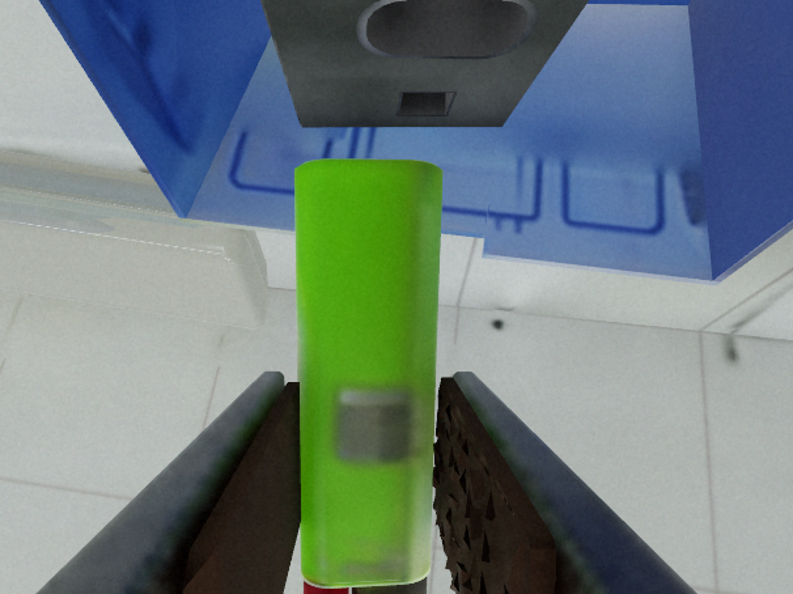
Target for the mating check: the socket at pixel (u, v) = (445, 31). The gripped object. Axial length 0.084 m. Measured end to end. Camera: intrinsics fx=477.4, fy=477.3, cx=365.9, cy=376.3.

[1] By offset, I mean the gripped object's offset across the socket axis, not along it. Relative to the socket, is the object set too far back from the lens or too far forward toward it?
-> Too far forward toward the lens, 1.3 mm.

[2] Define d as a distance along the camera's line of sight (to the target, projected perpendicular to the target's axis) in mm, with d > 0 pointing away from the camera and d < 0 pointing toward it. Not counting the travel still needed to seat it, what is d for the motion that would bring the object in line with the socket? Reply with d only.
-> 1.3

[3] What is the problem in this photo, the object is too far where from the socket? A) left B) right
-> A

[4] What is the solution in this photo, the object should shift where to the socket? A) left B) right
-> B

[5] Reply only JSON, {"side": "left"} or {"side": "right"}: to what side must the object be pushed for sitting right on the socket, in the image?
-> {"side": "right"}
